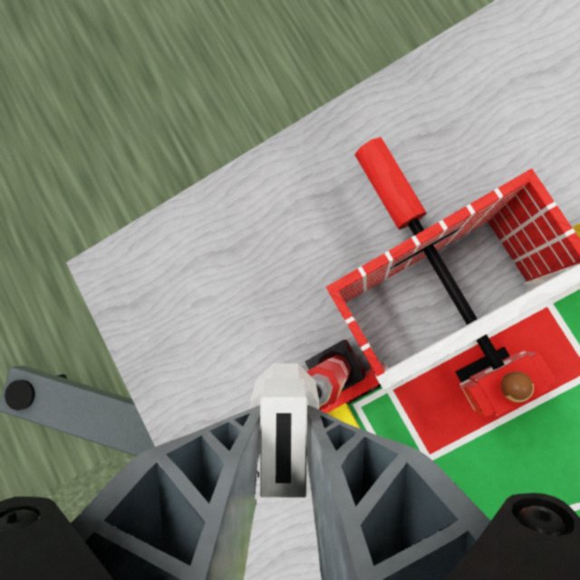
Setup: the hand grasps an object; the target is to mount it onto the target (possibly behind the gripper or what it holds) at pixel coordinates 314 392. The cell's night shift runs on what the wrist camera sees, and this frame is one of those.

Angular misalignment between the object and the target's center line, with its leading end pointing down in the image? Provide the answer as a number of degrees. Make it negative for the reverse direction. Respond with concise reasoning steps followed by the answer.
Leading end at (285, 392)
30 mm back along its center line: (284, 433)
If it were straight, that would be at (262, 408)
The difference has a component of 25.3 px down in the image
At about 4.86 px/mm, that's 25.3 / 4.86 = 5.2 mm
Its back end leans asin(5.2 / 30) = 10° that way, so its leading end points up in the image
Answer: -10
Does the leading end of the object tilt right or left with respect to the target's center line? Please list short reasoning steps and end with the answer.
Leading end at (285, 392)
30 mm back along its center line: (284, 433)
If it were straight, that would be at (262, 408)
The difference has a component of 20.9 px right
At about 4.69 px/mm, that's 20.9 / 4.69 = 4.5 mm
Its back end leans asin(4.5 / 30) = 9° that way, so its leading end points left
Answer: left
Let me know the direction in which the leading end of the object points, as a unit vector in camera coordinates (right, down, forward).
[0.00, -0.08, 1.00]
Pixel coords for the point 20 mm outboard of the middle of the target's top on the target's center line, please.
(305, 402)
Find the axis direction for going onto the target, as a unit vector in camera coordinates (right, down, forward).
[0.15, 0.09, 0.98]
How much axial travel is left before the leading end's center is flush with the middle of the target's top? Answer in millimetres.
Hard to tell when looking along the axis: probably 0 to 11 mm. A side view would help.
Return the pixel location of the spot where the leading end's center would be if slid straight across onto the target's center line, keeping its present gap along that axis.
(313, 393)
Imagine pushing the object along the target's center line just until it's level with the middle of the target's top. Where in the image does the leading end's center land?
(286, 391)
